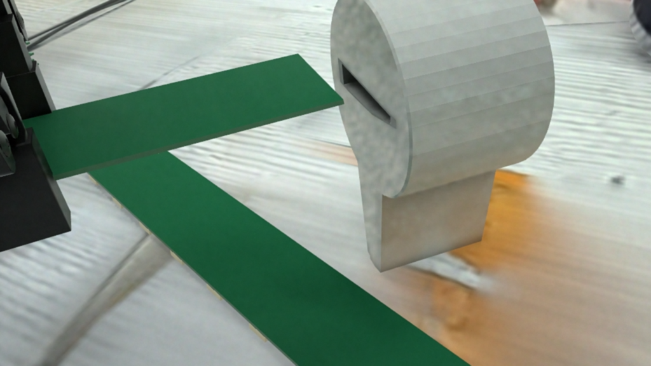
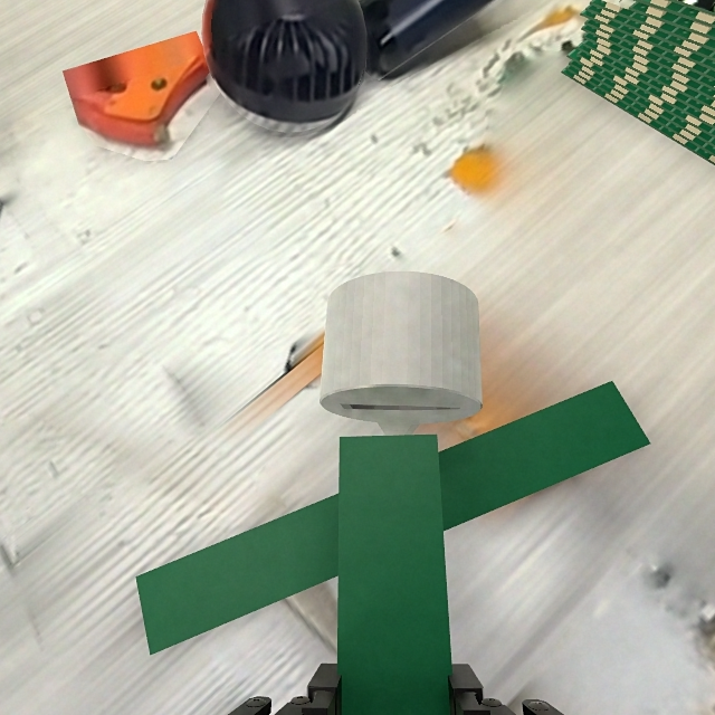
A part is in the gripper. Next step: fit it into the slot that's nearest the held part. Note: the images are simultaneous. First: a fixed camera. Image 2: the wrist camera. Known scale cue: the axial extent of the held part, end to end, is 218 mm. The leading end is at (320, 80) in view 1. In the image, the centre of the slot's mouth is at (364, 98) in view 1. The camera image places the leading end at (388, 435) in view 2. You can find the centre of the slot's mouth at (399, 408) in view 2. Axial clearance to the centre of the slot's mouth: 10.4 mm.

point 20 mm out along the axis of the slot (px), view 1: (290, 116)
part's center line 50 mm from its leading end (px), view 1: (118, 130)
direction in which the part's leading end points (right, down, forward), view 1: [0.92, -0.28, 0.26]
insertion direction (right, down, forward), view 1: [0.94, -0.26, 0.21]
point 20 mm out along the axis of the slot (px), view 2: (398, 469)
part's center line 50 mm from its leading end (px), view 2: (393, 614)
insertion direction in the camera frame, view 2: [0.05, -0.94, 0.33]
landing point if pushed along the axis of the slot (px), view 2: (389, 403)
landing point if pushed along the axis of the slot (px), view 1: (358, 71)

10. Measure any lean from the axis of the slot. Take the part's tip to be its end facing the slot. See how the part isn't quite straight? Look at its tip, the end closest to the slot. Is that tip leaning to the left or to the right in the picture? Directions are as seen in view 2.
Left

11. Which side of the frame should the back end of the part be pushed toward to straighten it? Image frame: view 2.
Left

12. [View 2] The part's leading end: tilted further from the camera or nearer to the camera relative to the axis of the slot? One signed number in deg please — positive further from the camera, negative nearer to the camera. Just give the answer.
0

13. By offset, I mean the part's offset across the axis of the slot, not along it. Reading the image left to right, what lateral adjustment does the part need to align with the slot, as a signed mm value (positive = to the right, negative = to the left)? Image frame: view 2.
+3 mm

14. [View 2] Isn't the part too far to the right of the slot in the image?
No

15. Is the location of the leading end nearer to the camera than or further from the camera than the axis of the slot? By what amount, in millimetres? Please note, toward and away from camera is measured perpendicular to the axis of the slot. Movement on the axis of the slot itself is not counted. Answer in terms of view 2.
nearer, 6 mm

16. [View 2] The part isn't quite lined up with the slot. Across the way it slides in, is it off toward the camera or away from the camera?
toward

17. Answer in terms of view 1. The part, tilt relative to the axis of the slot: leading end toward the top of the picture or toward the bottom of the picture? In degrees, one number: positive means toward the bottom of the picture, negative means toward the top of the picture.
-1
